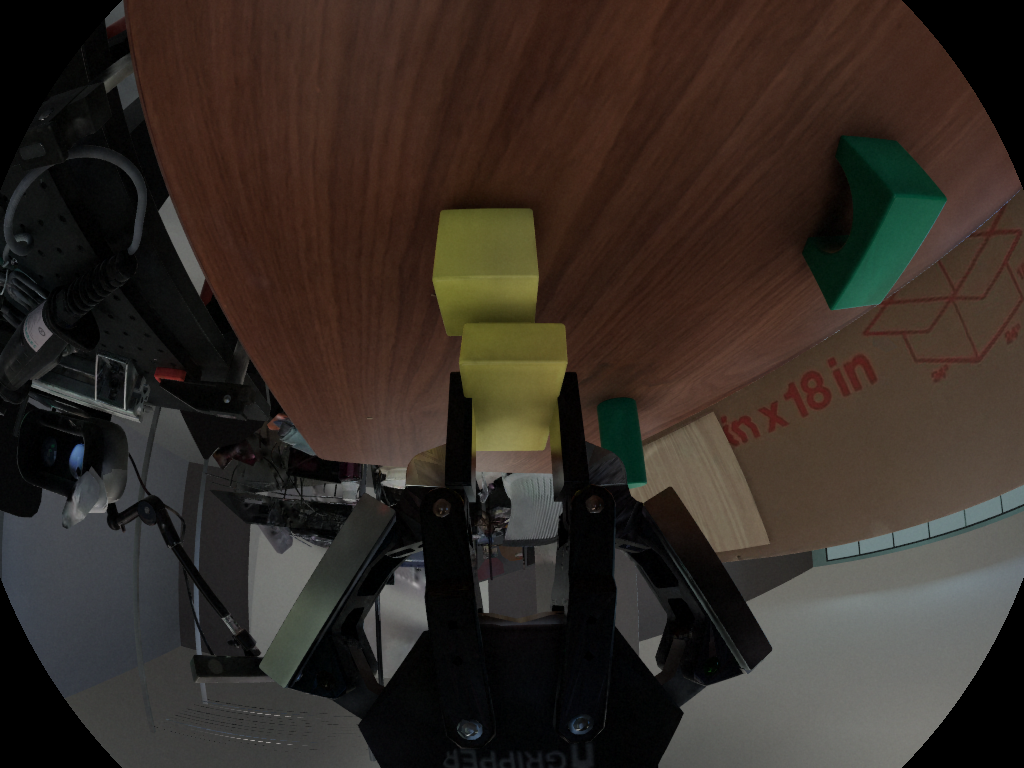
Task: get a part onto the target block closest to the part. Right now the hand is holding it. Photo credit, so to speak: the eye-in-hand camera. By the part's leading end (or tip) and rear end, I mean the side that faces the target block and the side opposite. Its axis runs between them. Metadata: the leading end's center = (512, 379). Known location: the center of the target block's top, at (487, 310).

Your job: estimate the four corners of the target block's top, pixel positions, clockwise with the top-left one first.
(430, 280), (541, 277), (533, 336), (445, 338)
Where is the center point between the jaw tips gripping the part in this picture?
(512, 385)
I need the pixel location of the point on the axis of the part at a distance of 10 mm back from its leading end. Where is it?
(512, 404)
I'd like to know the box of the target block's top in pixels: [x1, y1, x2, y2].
[430, 277, 541, 338]
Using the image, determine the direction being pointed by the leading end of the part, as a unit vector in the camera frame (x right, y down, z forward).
[-0.02, -0.85, 0.53]
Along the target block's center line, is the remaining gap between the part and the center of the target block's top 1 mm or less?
No
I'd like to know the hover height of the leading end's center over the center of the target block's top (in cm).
0.90
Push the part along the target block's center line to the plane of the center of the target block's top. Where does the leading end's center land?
(511, 356)
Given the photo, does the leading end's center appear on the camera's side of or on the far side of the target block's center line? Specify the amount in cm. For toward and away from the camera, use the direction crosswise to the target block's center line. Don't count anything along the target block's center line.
2.83 cm to the far side
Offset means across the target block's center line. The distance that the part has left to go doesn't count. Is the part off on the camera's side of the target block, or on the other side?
the other side
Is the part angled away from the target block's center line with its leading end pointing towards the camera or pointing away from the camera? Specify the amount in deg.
8.0° away
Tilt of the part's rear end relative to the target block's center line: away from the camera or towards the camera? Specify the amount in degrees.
8.0° towards
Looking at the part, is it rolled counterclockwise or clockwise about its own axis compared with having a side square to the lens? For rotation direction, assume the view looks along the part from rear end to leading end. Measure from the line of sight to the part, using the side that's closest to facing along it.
Clockwise
